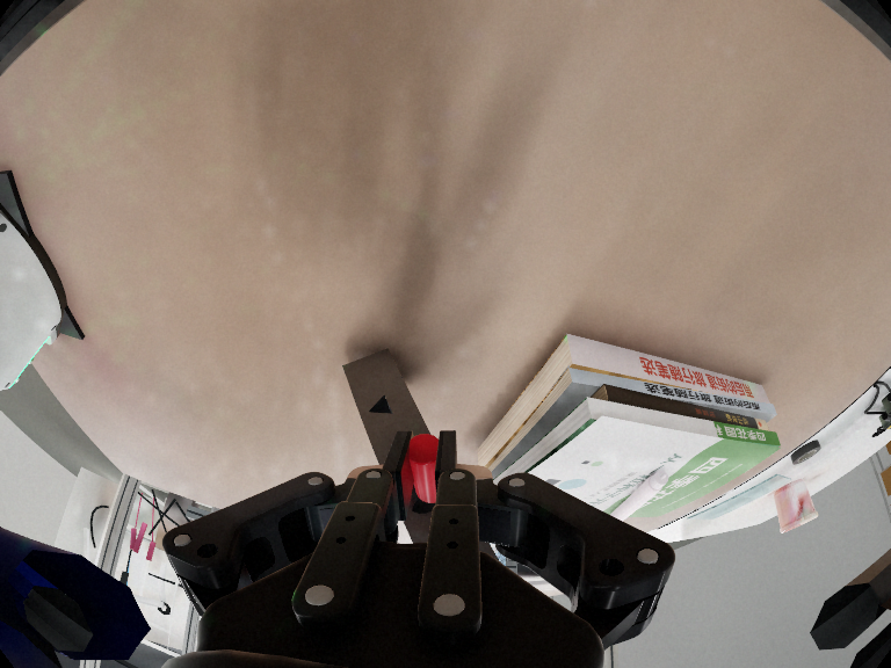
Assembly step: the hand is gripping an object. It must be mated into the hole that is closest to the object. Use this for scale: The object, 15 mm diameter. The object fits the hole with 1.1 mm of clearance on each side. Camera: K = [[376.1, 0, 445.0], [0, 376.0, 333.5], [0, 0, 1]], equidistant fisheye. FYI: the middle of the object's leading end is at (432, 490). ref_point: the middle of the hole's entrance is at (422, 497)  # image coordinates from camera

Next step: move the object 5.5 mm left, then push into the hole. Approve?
No. Tilt the object's tail end 3.1 degrees left and 5.5 degrees towards the camera, pivoting on its leading end. Then make that move, and guide it straight in.
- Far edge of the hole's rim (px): (417, 482)
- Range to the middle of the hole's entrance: 19.1 cm
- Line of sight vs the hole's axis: 20.0 degrees
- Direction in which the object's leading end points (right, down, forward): [0.05, 0.76, 0.65]
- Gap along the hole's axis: 4.0 mm
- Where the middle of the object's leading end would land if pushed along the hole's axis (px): (432, 493)
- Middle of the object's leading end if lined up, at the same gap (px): (421, 494)
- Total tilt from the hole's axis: 6.3 degrees
